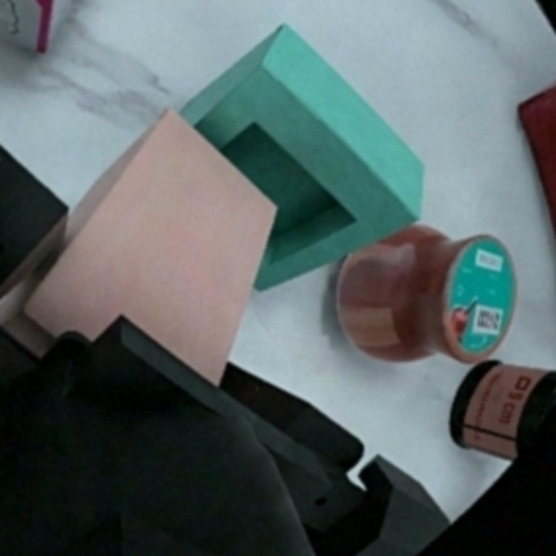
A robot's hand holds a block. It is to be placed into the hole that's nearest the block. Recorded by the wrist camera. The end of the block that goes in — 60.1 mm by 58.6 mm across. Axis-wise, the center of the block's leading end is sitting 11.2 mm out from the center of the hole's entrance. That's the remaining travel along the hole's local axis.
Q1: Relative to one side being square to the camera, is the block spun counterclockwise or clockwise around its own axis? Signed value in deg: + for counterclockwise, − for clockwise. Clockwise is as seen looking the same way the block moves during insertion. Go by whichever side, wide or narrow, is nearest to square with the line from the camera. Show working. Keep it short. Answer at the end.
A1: Across its leading end, its midline runs from (129, 146) to (231, 238)
Square to the camera, that would run from (120, 159) to (243, 226)
So it's rolled about 18° clockwise
=> -18
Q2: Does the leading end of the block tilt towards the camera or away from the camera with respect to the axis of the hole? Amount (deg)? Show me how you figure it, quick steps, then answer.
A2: If it were straight, the block would be seen about 50° from end-on
It's seen about 43° from end-on
Its back end leans 50 - 43 = 7° towards the camera, so its leading end points away from the camera
=> 7° away
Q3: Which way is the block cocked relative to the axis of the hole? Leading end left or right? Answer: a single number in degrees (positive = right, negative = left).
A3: -3
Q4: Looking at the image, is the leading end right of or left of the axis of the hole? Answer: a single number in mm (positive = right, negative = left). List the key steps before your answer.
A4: Leading end at (182, 193), hole at (261, 203)
Gap along the axis ≈ 11.2 mm
Pushed straight in, it lands at (192, 176)
Its miss has a component of 74.0 px left
Scale that way ≈ 2.3 px/mm
Offset = 74.0 / 2.3 = 32.2 mm
=> -32.2
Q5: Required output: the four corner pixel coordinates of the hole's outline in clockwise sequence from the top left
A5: (172, 187), (254, 121), (359, 221), (265, 266)
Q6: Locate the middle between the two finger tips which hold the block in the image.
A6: (120, 300)
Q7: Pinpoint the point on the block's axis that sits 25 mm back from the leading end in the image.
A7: (161, 231)
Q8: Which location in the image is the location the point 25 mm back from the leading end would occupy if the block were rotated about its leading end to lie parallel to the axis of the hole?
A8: (156, 235)
